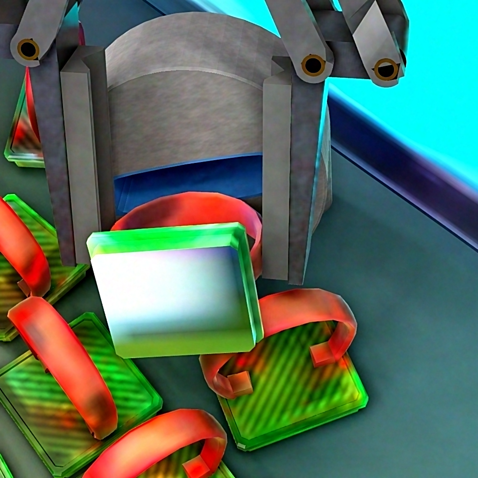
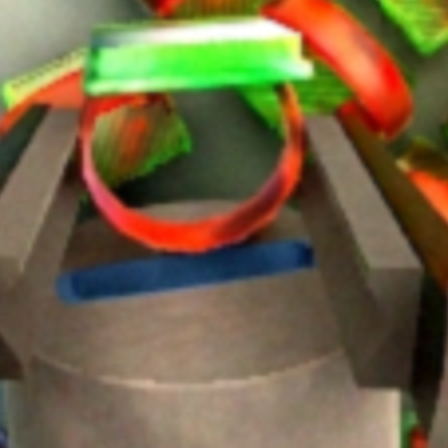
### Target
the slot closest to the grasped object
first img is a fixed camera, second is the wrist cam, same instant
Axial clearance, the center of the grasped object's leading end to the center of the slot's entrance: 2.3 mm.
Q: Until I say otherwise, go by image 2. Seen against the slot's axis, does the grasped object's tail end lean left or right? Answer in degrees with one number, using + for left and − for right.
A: 0
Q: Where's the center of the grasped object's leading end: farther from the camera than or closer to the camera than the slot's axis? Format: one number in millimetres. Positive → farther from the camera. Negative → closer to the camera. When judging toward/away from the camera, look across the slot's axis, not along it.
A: 6.3
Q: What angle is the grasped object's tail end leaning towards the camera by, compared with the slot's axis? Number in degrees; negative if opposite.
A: 1
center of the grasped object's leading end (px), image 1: [193, 205]
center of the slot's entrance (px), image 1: [193, 184]
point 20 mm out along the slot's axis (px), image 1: [185, 223]
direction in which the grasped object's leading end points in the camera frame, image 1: [0.08, -0.60, 0.80]
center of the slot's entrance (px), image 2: [196, 268]
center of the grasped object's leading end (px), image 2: [195, 245]
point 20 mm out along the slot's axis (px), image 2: [192, 176]
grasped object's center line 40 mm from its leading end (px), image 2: [187, 66]
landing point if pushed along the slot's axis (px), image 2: [196, 255]
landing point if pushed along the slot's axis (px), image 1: [194, 201]
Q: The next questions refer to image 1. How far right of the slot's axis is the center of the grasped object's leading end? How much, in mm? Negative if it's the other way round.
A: 1.2
